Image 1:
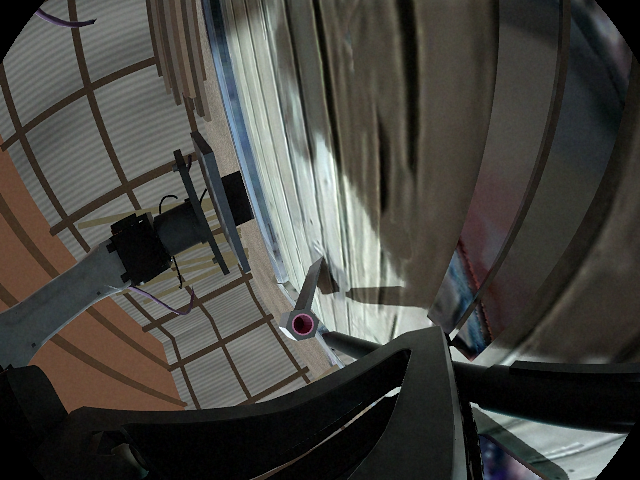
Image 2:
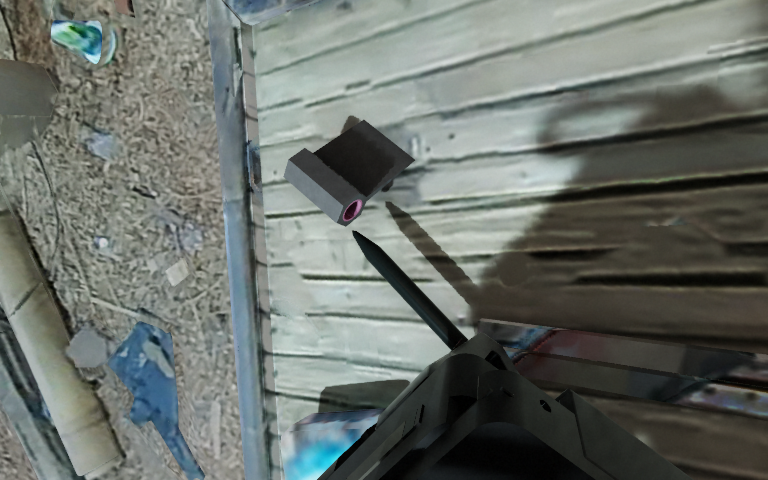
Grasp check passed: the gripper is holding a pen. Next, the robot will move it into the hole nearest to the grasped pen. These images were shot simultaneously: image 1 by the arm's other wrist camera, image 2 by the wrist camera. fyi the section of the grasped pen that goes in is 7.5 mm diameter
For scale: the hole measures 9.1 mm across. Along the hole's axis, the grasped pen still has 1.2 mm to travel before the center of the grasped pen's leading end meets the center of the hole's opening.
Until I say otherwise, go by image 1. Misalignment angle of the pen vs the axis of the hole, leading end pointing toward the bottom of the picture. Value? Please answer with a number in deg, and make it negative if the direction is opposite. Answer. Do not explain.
-5
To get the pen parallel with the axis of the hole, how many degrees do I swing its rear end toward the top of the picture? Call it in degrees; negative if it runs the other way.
+5
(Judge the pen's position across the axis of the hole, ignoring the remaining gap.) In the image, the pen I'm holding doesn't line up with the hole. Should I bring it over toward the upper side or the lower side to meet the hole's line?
upper
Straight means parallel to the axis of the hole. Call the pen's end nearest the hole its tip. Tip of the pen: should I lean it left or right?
Right.
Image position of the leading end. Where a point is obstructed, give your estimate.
(322, 335)
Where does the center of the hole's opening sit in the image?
(302, 324)
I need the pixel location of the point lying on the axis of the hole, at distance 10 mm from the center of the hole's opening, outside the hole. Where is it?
(307, 324)
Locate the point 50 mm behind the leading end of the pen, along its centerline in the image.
(377, 355)
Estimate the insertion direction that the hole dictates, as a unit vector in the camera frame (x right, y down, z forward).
[-0.27, 0.31, 0.91]
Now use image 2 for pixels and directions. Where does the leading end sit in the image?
(351, 229)
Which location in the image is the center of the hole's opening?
(352, 210)
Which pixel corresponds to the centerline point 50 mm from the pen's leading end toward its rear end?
(434, 317)
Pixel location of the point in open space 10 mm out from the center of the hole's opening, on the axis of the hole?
(370, 225)
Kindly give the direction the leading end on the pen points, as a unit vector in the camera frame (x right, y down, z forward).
[-0.66, -0.69, 0.31]
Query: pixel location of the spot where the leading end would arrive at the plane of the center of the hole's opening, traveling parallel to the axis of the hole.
(349, 228)
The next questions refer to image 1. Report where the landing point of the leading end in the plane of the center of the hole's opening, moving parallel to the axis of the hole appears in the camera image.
(321, 334)
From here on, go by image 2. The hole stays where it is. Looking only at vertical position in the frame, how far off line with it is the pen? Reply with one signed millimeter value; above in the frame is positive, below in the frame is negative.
-6.3 mm
